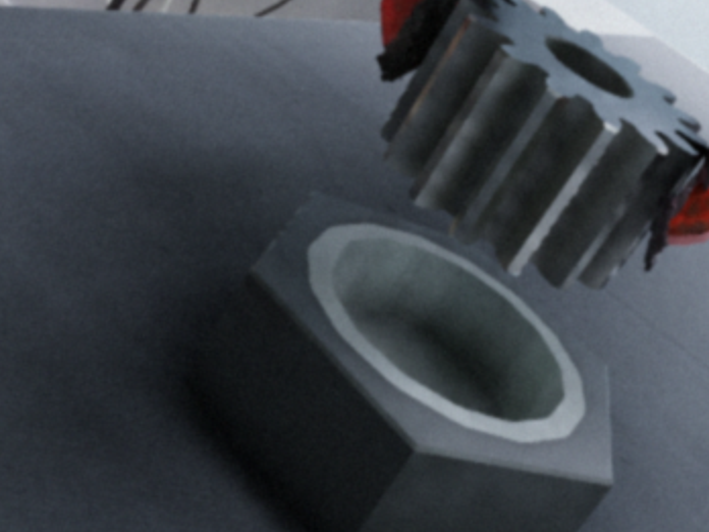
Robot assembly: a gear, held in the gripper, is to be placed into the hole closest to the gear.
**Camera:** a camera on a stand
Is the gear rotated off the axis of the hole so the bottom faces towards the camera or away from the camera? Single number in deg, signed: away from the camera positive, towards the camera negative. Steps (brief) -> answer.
Bottom at (500, 198)
20 mm back along its center line: (569, 95)
If it were straight, that would be at (570, 92)
The difference has a component of 1.9 px towards the camera
At about 1.37 px/mm, that's 1.9 / 1.37 = 1.4 mm
Its tail end leans asin(1.4 / 20) = 4° that way, so its bottom points away from the camera
Answer: 4
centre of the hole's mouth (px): (450, 323)
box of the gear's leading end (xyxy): [380, 116, 614, 292]
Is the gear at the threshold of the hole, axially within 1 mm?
no
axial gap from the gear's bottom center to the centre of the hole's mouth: 22.5 mm
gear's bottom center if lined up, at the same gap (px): (524, 213)
